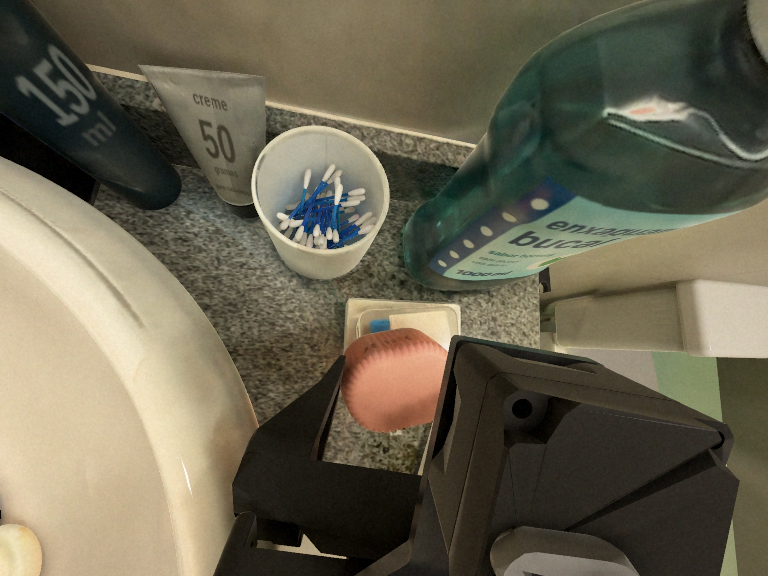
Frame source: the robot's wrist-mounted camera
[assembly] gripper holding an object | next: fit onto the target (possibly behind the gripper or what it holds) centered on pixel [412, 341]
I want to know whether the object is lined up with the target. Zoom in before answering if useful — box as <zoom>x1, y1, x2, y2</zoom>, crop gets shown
<zoom>220, 180, 510, 470</zoom>
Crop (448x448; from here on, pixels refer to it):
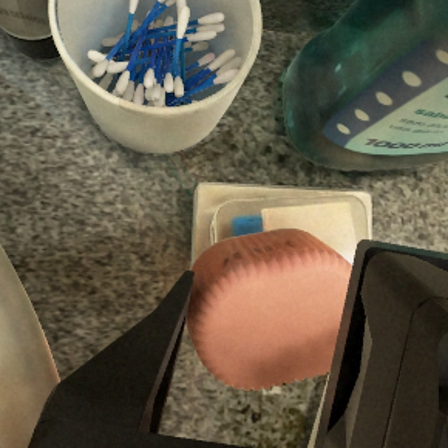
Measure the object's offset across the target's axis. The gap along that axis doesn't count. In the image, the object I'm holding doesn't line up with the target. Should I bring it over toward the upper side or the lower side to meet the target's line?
upper
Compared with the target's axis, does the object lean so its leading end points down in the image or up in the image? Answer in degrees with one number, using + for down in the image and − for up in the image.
-9
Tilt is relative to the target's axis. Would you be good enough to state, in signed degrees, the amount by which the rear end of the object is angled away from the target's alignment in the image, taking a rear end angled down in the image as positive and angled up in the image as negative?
+9°
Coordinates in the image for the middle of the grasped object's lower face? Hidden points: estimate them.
(262, 289)
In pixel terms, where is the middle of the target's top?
(297, 249)
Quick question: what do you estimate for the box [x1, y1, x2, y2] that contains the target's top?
[216, 194, 375, 309]
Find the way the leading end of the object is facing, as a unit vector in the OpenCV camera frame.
[-0.22, 0.00, 0.98]
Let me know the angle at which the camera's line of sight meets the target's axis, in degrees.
17°
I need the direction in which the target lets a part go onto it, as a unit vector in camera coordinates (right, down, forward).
[-0.20, 0.16, 0.97]
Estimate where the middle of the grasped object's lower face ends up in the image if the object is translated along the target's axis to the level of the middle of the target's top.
(250, 284)
